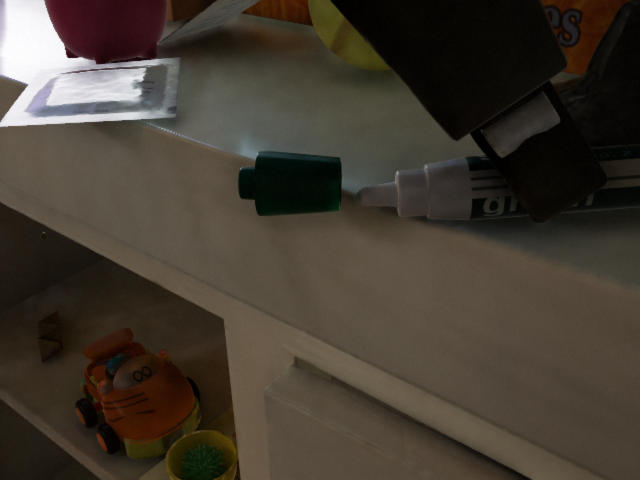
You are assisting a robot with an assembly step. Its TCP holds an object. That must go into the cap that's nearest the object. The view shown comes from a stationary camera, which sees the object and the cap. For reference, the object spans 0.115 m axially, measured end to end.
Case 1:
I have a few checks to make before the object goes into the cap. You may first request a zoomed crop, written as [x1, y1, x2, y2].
[330, 110, 480, 260]
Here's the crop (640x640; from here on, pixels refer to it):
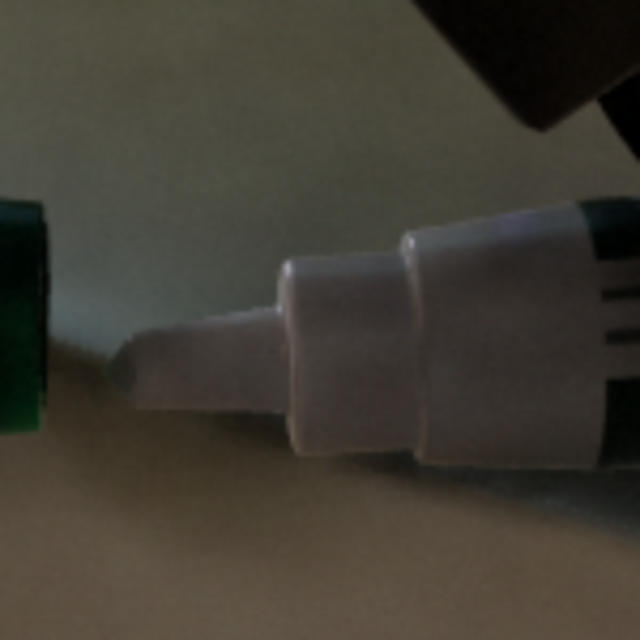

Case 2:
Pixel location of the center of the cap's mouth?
(44, 317)

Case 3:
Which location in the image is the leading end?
(102, 372)

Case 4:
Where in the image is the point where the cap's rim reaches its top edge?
(46, 217)

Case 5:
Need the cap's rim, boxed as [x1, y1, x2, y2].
[39, 217, 49, 417]

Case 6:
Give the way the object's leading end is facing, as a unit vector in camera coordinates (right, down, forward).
[-1.00, 0.07, 0.05]

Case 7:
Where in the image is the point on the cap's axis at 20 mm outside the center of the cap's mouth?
(350, 322)

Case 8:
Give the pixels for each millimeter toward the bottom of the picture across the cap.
15.3

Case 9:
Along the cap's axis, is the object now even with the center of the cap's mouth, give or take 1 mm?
no

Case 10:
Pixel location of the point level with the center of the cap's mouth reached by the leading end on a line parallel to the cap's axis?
(42, 371)

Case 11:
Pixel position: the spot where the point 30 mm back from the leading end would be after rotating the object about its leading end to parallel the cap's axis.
(567, 379)

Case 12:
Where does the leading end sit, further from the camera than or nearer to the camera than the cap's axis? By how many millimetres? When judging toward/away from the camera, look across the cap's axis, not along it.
Unclear from this view: somewhere between 14.0 mm nearer and 11.0 mm further. A closer look or another angle would help.

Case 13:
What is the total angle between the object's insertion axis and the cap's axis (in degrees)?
5°
